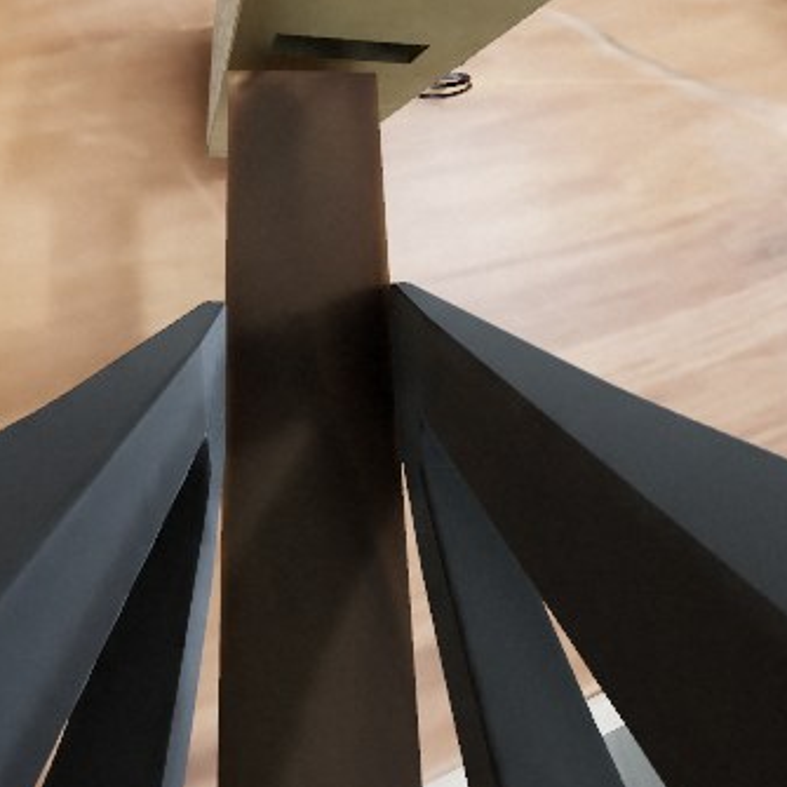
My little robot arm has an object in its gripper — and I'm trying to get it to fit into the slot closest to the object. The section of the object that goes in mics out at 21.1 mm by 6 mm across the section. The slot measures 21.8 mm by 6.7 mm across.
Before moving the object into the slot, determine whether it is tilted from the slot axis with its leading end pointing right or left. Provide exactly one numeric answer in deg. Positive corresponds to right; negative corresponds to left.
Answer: +1

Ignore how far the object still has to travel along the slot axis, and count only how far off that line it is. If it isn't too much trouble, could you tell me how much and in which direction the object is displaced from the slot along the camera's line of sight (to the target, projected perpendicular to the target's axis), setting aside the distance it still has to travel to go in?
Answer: 2 mm away from the camera

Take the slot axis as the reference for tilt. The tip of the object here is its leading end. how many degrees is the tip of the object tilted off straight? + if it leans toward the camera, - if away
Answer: +11°

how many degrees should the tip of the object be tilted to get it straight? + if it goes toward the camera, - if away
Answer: -11°

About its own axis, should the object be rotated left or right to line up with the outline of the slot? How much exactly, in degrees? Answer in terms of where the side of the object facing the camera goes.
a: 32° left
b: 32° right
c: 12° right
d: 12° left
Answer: c

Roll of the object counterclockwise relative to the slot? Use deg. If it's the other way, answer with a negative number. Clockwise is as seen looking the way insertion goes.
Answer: +12

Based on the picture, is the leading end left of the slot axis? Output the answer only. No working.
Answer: yes

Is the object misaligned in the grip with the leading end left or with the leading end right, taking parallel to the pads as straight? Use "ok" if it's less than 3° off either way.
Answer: ok
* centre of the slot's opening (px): [346, 49]
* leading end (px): [300, 73]
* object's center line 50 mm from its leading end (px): [308, 463]
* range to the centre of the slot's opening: 7.0 cm
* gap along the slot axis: 3 mm
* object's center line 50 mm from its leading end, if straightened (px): [309, 507]
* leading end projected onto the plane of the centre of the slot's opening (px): [300, 57]
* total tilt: 11°
